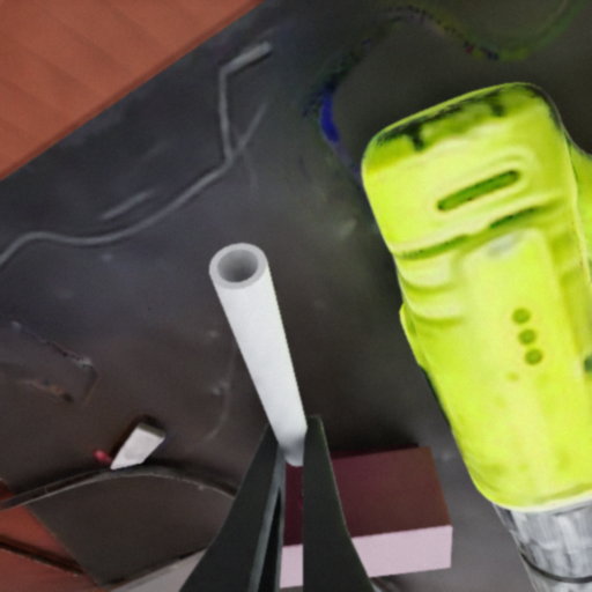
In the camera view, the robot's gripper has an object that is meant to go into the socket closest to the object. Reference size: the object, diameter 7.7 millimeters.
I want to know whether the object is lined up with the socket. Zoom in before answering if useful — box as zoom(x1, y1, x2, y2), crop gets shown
zoom(230, 340, 460, 570)
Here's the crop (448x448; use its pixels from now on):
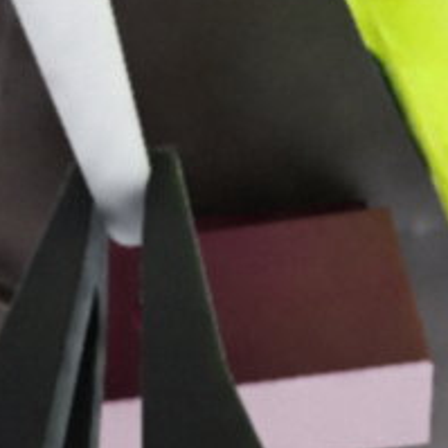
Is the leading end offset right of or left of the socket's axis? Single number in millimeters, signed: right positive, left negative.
0.3
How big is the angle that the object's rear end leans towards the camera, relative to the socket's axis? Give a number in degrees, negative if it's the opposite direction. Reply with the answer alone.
14
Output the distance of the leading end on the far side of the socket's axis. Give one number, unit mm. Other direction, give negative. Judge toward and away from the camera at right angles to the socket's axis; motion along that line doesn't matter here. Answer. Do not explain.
0.4
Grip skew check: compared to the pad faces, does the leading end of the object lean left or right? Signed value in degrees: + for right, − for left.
1
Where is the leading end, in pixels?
(131, 217)
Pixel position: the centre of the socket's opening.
(161, 310)
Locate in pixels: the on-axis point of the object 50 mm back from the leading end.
(77, 48)
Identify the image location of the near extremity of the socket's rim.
(171, 337)
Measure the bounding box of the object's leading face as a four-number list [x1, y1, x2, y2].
[103, 188, 160, 246]
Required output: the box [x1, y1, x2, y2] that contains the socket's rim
[132, 281, 191, 339]
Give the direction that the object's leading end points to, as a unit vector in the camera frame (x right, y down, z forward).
[0.10, 0.57, 0.82]
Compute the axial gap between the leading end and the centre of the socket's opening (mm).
26.0 mm
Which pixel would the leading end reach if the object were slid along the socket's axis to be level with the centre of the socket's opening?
(162, 306)
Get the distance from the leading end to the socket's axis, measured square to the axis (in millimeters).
0.5 mm
